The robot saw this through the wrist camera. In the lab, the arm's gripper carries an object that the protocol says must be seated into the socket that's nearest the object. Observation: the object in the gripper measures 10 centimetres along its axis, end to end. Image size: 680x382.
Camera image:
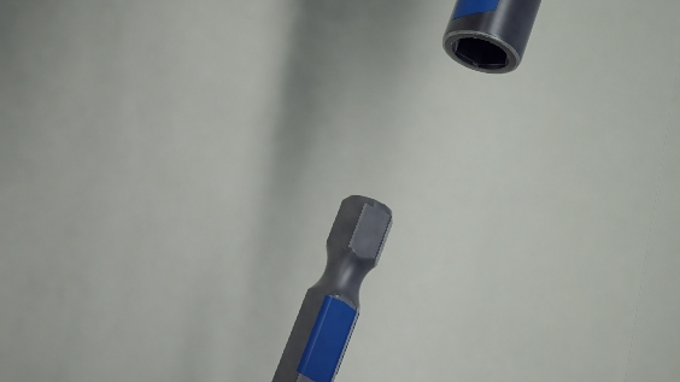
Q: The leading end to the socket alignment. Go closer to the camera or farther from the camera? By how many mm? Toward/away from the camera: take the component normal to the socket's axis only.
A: 2 mm closer
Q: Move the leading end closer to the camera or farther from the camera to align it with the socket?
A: closer
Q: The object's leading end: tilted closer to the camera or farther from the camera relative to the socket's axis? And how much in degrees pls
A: 1° closer
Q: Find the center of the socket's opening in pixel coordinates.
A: (480, 53)
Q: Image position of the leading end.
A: (371, 203)
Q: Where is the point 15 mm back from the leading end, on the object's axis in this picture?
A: (327, 318)
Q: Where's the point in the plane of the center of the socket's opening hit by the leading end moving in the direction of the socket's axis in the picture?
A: (430, 43)
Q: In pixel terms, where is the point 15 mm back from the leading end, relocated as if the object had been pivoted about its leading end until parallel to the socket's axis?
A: (328, 319)
